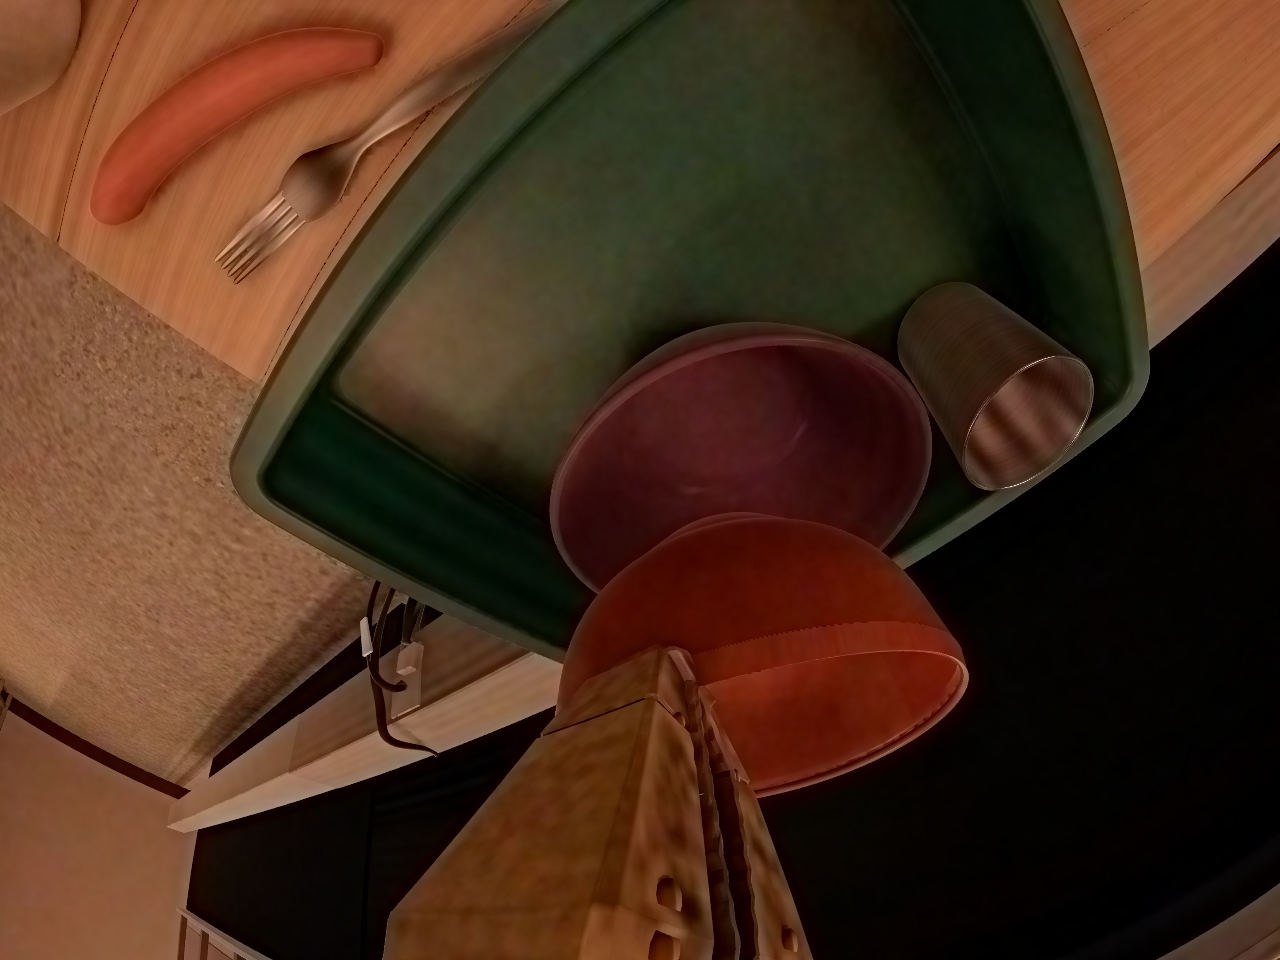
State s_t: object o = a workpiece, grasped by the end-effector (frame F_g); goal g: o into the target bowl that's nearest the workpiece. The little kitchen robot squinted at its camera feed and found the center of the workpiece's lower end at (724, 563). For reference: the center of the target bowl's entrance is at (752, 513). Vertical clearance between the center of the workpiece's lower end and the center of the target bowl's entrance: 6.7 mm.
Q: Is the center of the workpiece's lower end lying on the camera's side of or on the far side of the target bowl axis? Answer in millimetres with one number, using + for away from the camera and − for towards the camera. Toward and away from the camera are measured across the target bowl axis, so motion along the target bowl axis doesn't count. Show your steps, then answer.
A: Leading end at (724, 563), target bowl at (752, 513)
Gap along the axis ≈ 6.7 mm
Pushed straight in, it lands at (721, 551)
Its miss has a component of 27.7 px away from the camera
Scale that way ≈ 1.56 px/mm
Offset = 27.7 / 1.56 = 17.8 mm
Final answer: 17.8
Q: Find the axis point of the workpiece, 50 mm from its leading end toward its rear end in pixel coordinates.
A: (750, 671)
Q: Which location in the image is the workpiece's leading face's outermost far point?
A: (737, 603)
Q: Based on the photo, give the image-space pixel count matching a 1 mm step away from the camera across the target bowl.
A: 1.7
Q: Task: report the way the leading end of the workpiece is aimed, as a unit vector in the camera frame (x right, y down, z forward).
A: [-0.10, -0.69, 0.72]
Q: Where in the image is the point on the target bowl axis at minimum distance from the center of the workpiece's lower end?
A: (756, 526)
